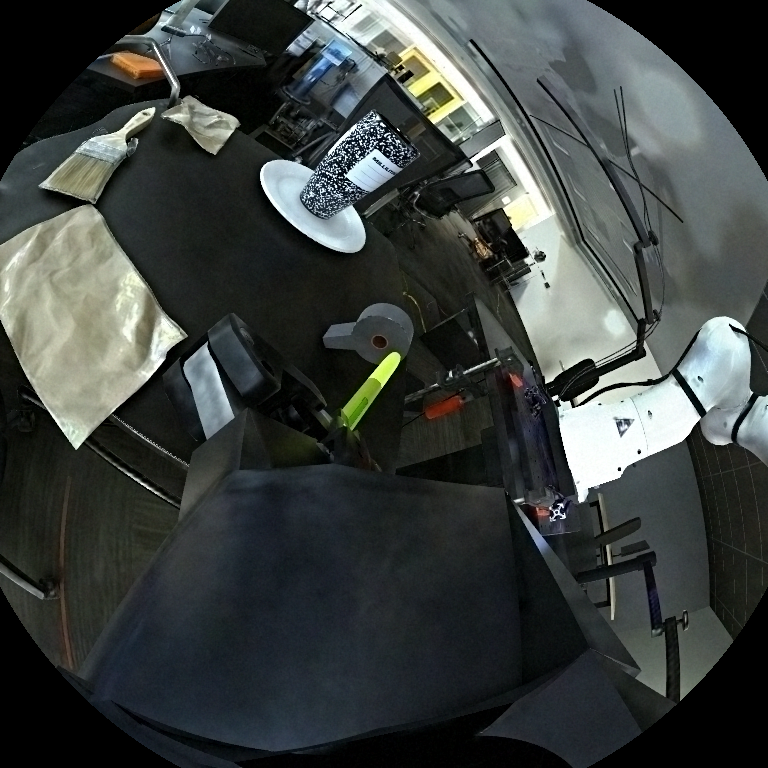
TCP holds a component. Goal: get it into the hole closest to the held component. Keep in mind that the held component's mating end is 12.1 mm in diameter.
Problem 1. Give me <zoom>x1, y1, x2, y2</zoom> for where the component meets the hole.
<zoom>340, 320, 440, 420</zoom>
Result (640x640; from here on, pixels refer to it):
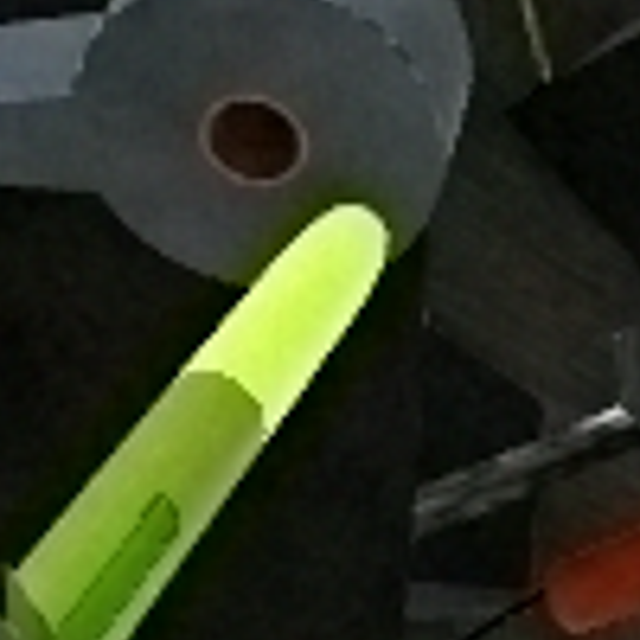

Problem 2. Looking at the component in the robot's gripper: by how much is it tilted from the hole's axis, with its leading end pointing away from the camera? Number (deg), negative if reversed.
9

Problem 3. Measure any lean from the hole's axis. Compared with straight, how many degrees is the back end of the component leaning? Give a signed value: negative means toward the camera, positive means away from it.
-9°

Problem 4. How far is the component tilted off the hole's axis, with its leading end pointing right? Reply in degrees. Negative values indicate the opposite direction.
10

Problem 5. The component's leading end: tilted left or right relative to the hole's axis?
Right

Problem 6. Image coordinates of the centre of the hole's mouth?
(253,140)

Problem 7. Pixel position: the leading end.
(356,233)

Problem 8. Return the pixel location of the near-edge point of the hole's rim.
(266,104)

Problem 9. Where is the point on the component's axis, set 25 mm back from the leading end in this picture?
(293,315)

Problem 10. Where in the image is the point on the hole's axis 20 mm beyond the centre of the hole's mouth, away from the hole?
(217,224)

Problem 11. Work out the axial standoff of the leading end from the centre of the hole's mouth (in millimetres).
13.4

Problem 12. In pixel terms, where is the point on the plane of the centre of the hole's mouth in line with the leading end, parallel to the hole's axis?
(376,177)

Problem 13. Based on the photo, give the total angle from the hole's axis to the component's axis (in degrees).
13
